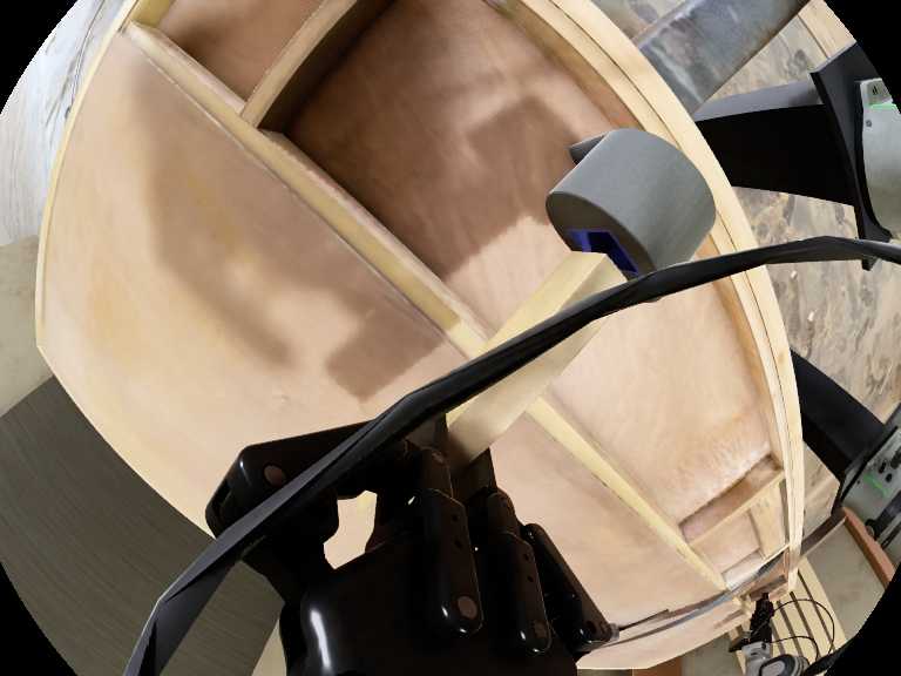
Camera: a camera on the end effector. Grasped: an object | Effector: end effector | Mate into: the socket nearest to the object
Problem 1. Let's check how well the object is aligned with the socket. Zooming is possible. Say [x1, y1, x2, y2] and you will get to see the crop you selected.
[370, 140, 720, 490]
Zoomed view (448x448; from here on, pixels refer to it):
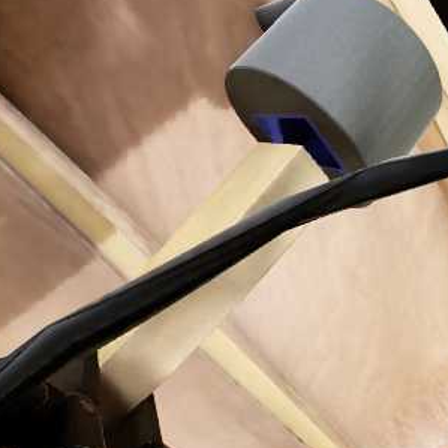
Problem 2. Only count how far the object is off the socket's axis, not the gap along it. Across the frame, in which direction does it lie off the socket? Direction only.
right
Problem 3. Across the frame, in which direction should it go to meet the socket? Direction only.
left
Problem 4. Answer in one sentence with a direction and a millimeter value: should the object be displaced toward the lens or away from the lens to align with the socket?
It should be displaced 2 mm toward the lens.
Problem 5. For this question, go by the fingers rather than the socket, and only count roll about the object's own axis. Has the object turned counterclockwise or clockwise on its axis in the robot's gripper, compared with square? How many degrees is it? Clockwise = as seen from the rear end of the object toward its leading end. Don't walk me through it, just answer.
2 deg clockwise
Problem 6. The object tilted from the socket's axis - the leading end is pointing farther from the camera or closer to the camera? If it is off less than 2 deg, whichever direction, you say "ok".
ok
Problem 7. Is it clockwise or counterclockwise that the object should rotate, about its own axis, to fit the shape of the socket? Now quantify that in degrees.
2 deg clockwise
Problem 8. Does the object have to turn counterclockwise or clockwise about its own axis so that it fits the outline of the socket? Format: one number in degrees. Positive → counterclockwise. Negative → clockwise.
-2
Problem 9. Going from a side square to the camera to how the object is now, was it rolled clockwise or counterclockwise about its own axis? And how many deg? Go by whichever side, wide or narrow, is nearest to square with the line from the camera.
25 deg clockwise
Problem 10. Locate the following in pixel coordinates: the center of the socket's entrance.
[295, 141]
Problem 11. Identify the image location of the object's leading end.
[295, 163]
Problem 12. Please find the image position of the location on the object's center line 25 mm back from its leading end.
[251, 214]
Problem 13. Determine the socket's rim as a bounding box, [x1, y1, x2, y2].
[254, 117, 342, 169]
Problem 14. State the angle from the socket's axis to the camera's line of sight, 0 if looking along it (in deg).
69
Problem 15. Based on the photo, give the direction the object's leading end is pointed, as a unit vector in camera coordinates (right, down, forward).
[0.67, -0.74, -0.12]
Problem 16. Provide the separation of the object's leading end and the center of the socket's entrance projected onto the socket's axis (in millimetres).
6
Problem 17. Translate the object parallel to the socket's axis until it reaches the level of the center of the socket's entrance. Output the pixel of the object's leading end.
[304, 152]
